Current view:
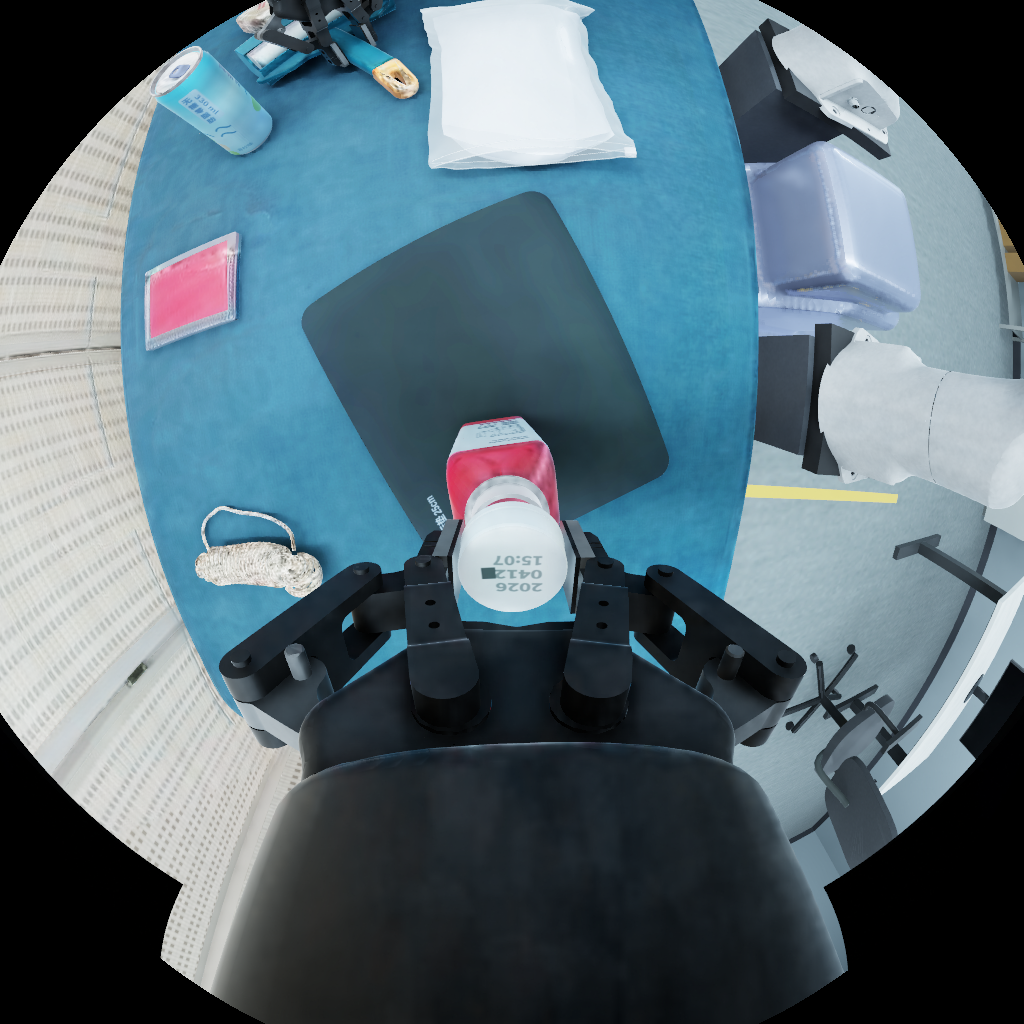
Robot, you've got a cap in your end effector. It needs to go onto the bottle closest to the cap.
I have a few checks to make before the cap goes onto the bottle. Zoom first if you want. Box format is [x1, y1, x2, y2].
[420, 450, 590, 620]
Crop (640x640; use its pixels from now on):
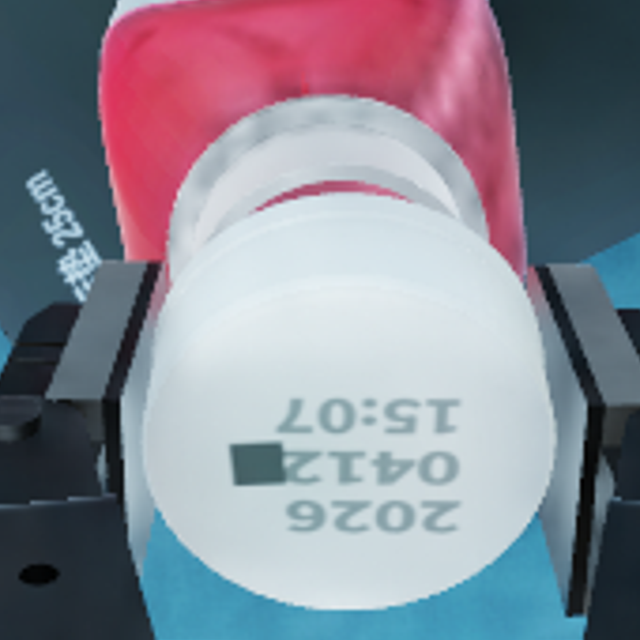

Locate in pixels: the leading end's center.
[347, 365]

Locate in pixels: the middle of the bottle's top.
[337, 305]

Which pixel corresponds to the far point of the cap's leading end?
[372, 513]

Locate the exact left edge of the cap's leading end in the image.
[156, 386]

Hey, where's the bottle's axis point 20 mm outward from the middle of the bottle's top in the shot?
[349, 381]

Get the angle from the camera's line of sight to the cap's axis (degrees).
33.5°

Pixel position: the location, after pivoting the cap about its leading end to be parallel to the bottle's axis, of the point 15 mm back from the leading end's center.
[357, 432]

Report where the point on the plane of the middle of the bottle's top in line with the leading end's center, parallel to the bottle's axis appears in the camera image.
[337, 302]

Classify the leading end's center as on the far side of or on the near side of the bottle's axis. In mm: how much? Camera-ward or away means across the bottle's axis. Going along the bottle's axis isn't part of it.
Near side, 0.4 mm

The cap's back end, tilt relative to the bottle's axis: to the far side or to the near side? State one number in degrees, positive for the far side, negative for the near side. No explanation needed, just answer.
7.9

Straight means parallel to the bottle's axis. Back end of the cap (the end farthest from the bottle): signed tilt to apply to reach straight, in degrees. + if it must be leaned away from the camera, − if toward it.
-7.9°

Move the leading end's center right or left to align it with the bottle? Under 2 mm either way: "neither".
neither
